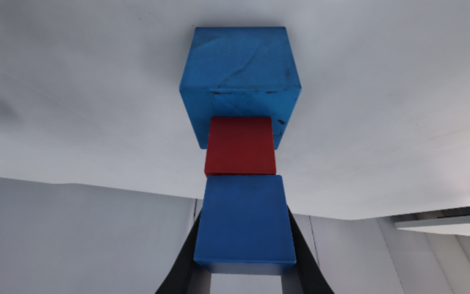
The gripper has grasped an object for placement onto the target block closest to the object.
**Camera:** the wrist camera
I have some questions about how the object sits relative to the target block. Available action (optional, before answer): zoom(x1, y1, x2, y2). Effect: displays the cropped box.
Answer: zoom(170, 144, 320, 294)
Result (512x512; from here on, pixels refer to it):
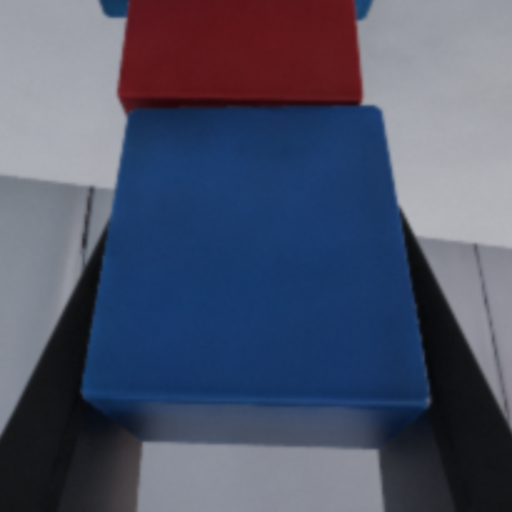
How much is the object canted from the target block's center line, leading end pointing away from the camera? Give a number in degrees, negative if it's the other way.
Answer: 12
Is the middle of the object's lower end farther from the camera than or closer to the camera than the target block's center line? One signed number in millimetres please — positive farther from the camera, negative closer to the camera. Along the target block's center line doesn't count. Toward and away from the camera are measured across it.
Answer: 0.2
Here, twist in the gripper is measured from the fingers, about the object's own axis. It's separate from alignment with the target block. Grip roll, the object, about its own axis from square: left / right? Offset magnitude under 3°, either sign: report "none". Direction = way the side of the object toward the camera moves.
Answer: none
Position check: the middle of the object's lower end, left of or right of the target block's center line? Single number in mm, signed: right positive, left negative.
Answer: 2.4
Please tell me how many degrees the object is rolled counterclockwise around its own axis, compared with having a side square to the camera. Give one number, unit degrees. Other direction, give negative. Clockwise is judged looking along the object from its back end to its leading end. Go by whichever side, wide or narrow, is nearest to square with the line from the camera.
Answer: 2
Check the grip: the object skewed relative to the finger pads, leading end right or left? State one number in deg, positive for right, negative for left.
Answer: 0
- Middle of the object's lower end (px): (256, 164)
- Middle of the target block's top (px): (238, 140)
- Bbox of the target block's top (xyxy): [113, 96, 366, 172]
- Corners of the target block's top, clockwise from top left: (113, 96), (366, 100), (328, 172), (146, 168)
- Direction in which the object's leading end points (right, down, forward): [0.03, -0.74, 0.67]
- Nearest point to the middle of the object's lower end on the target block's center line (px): (238, 163)
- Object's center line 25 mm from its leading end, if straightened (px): (257, 388)
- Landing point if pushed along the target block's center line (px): (255, 141)
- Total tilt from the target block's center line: 12°
